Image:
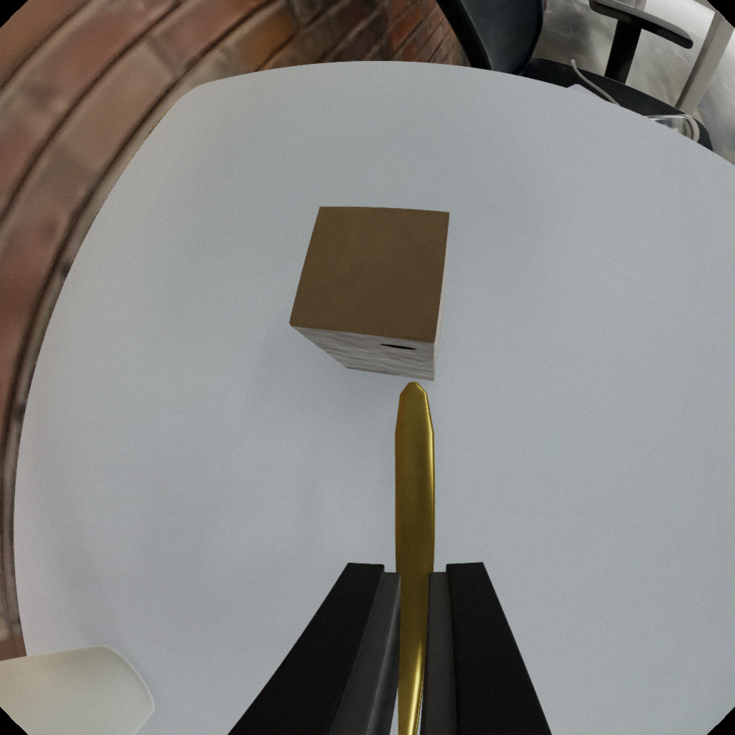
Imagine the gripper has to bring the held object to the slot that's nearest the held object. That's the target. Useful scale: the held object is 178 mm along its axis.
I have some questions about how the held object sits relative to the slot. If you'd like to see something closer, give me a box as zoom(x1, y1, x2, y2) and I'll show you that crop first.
zoom(270, 310, 510, 550)
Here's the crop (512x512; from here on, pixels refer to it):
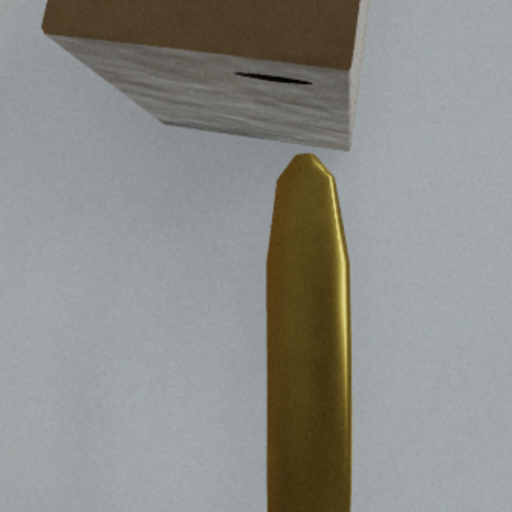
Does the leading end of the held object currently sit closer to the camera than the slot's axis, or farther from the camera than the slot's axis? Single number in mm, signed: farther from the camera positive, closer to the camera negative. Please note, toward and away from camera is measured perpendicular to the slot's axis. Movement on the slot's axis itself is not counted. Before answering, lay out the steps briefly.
Leading end at (304, 154), slot at (272, 78)
Gap along the axis ≈ 7.4 mm
Pushed straight in, it lands at (318, 69)
Its miss has a component of 16.4 px closer to the camera
Scale that way ≈ 2.66 px/mm
Offset = 16.4 / 2.66 = 6.2 mm
Answer: -6.2
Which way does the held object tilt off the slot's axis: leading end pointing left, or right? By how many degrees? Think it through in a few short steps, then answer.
Leading end at (304, 154)
20 mm back along its center line: (309, 397)
If it were straight, that would be at (263, 392)
The difference has a component of 45.4 px right
At about 12.18 px/mm, that's 45.4 / 12.18 = 3.7 mm
Its rear end leans asin(3.7 / 20) = 11° that way, so its leading end points left
Answer: 11° left
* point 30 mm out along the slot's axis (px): (217, 399)
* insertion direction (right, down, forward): [0.17, -0.97, 0.15]
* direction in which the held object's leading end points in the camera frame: [-0.01, -0.98, 0.21]
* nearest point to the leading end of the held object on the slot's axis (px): (260, 156)
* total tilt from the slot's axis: 11°
